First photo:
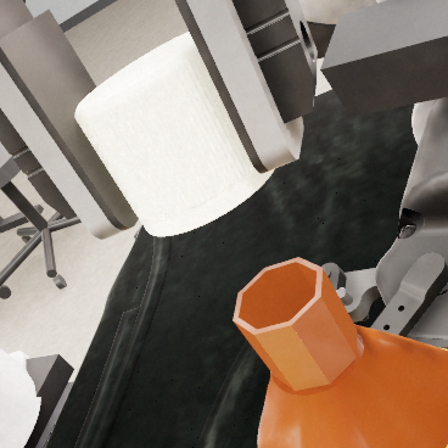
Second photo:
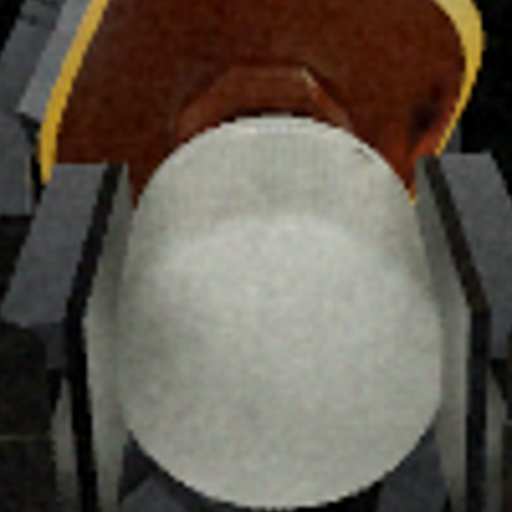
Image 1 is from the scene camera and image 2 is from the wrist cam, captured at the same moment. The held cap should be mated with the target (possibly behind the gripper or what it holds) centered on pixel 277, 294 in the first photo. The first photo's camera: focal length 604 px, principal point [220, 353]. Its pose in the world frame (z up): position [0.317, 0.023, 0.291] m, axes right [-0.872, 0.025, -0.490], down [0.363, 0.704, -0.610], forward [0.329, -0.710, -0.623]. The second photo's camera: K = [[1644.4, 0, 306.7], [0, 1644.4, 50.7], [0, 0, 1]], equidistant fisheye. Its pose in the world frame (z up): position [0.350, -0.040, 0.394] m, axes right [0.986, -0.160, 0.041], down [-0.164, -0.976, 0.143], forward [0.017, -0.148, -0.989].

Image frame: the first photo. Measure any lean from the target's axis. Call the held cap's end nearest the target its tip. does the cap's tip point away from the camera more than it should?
no
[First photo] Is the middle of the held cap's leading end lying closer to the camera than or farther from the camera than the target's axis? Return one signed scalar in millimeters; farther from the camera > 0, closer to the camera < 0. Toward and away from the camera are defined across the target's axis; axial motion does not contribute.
-0.1
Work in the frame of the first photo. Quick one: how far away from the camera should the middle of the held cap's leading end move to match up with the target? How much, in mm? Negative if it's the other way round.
+0.1
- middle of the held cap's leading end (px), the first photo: [209, 191]
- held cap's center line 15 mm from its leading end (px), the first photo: [171, 121]
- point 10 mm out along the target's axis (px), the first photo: [257, 263]
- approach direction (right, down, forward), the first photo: [0.49, 0.61, 0.62]
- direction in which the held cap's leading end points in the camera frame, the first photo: [0.46, 0.71, 0.53]
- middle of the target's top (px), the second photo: [267, 187]
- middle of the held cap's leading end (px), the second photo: [275, 254]
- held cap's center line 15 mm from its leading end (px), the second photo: [277, 320]
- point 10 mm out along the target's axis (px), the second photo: [269, 208]
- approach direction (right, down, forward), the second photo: [-0.04, -0.14, 0.99]
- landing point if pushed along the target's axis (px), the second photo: [269, 186]
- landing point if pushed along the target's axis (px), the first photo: [276, 295]
